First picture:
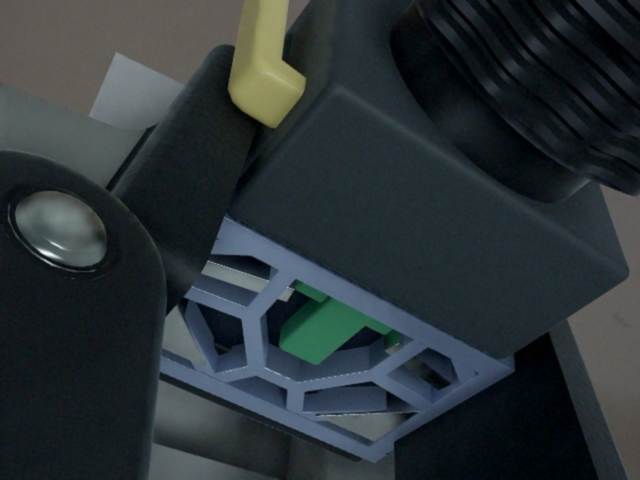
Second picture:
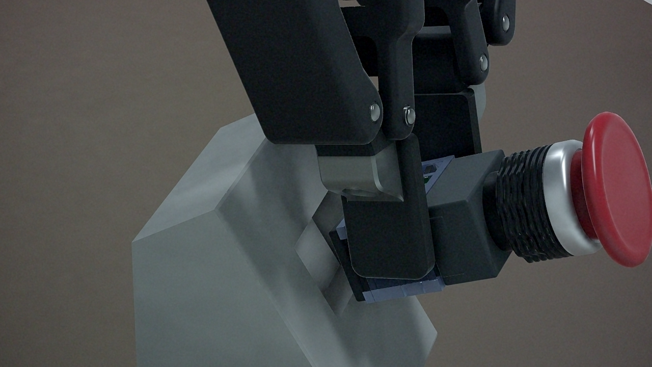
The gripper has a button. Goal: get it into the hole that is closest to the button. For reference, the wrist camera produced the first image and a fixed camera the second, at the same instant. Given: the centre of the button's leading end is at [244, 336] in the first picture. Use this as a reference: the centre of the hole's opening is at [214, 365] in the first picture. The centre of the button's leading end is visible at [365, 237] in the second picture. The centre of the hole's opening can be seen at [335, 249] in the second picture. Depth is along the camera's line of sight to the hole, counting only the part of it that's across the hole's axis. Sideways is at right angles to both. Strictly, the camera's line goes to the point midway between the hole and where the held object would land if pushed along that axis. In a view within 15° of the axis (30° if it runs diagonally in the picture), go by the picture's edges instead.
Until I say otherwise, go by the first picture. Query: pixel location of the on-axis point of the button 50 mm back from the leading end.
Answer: [562, 29]

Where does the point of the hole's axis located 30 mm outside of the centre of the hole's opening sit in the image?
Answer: [330, 253]

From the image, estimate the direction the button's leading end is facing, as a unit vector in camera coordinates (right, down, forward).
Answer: [-0.57, 0.57, 0.59]

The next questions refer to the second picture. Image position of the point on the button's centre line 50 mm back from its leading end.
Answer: [531, 206]

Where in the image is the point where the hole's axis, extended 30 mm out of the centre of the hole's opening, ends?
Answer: [427, 216]

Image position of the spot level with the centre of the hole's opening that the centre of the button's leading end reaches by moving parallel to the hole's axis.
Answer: [335, 248]

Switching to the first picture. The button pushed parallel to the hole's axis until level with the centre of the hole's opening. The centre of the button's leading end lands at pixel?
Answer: [212, 367]

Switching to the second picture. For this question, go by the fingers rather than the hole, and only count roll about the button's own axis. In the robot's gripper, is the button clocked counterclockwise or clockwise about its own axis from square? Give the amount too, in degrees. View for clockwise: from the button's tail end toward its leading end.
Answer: Counterclockwise, 8.0 degrees

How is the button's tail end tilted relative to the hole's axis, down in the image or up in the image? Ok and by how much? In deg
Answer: Down, 8.5 degrees

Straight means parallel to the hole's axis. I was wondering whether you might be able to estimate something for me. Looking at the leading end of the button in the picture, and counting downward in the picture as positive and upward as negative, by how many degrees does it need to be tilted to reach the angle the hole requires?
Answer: +8.5°

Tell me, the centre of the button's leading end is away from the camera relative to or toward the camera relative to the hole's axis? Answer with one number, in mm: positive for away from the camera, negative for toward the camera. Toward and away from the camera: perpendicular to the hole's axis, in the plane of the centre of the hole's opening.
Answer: 0.1

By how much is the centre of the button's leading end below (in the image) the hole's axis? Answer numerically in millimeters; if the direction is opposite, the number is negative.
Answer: -0.4

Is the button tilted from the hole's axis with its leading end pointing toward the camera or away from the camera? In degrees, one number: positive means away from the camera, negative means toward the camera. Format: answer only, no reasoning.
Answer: 1.3

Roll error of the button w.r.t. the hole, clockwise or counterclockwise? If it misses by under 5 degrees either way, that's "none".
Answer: none

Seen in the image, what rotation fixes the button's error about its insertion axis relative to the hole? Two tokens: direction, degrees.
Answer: anticlockwise 3.2

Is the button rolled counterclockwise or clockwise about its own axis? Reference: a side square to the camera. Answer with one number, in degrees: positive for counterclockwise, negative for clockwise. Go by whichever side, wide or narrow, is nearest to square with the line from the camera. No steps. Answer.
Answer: 23.5

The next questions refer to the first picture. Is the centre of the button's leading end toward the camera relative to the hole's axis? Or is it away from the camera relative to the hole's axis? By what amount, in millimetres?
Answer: Toward, 0.4 mm
